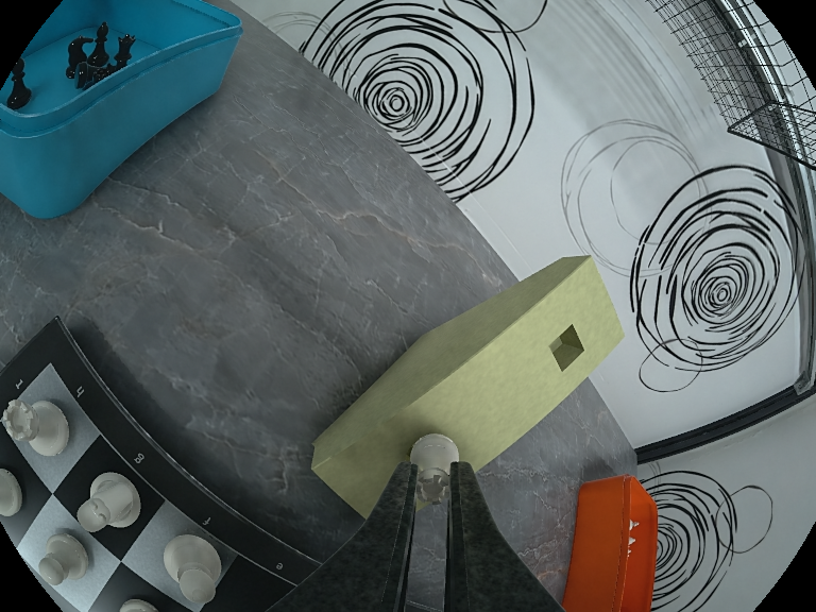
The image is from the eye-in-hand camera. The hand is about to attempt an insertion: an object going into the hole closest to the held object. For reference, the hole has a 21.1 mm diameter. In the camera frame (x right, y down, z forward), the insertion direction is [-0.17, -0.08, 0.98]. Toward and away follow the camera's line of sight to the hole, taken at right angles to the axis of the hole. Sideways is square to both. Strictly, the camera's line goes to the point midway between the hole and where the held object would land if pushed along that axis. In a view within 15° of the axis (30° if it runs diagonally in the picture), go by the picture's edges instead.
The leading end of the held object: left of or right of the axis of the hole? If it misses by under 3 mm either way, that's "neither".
neither

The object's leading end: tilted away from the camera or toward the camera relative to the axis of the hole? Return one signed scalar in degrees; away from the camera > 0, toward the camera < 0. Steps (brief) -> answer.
Leading end at x=434, y=453
20 mm back along its center line: x=433, y=479
If it were straight, that would be at x=449, y=482
The difference has a component of 8.4 px toward the camera
At about 2.24 px/mm, that's 8.4 / 2.24 = 3.8 mm
Its rear end leans asin(3.8 / 20) = 11° that way, so its leading end points away from the camera
Answer: 11

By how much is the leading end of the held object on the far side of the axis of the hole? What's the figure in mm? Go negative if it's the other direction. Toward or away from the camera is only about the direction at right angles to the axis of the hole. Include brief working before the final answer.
Leading end at x=434, y=453, hole at x=431, y=458
Gap along the axis ≈ 2.5 mm
Pushed straight in, it lands at x=433, y=450
Its miss has a component of 6.5 px toward the camera
Scale that way ≈ 2.02 px/mm
Offset = 6.5 / 2.02 = 3.2 mm
Answer: -3.2
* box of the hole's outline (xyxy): [405, 435, 457, 479]
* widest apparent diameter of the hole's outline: 53 px
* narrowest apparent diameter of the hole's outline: 42 px
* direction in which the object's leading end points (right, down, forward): [0.10, 0.01, 1.00]
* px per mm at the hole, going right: 2.5
